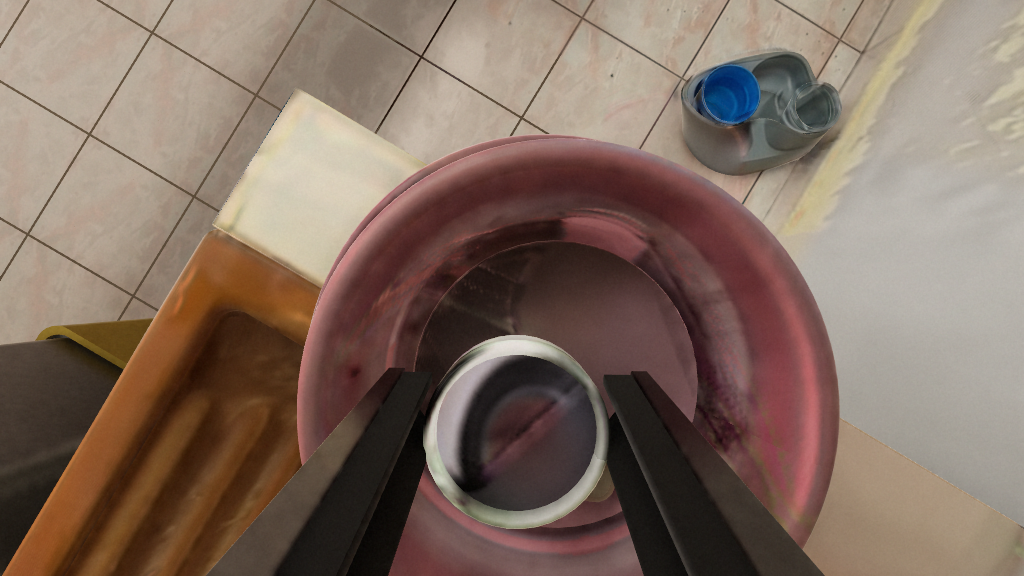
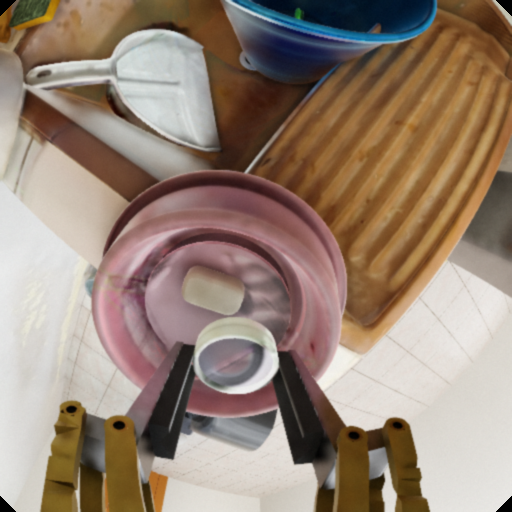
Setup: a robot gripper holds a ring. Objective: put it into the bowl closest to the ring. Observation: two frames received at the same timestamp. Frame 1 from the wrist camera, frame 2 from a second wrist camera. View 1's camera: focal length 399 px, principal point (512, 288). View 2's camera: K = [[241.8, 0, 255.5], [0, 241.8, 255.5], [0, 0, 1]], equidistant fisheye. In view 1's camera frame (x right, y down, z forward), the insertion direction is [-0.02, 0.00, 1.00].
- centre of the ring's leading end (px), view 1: (516, 415)
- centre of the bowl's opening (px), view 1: (571, 405)
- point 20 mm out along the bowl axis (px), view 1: (585, 428)
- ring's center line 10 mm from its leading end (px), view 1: (516, 428)
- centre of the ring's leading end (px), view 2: (236, 349)
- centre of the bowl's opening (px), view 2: (209, 347)
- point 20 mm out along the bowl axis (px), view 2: (204, 370)
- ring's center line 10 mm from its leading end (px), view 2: (235, 360)
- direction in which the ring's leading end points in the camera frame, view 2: [-0.05, -0.30, 0.95]
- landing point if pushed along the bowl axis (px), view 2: (236, 347)
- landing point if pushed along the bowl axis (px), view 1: (515, 413)
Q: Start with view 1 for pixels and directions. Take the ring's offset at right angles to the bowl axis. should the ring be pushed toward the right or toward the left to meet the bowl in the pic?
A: toward the right
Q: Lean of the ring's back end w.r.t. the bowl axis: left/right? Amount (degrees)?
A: left, 1.5°
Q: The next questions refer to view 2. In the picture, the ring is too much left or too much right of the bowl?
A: Too much right
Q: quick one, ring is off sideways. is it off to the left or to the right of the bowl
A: to the right
